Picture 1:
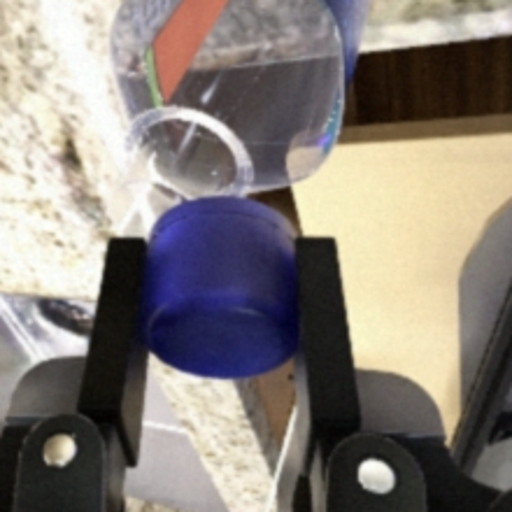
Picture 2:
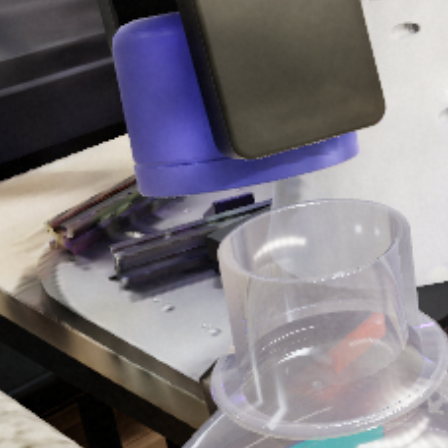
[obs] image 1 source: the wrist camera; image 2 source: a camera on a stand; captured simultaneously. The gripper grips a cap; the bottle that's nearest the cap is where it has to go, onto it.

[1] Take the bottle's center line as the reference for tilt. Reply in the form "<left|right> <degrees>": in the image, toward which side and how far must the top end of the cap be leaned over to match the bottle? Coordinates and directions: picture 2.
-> right 2.3
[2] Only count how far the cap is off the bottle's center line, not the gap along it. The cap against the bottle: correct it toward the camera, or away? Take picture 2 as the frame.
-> toward the camera
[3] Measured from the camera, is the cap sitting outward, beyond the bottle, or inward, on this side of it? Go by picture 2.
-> Outward
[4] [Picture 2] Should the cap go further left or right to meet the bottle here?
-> right
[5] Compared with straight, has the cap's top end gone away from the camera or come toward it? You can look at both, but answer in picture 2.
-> Away
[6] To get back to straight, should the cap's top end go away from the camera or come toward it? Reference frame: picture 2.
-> Toward
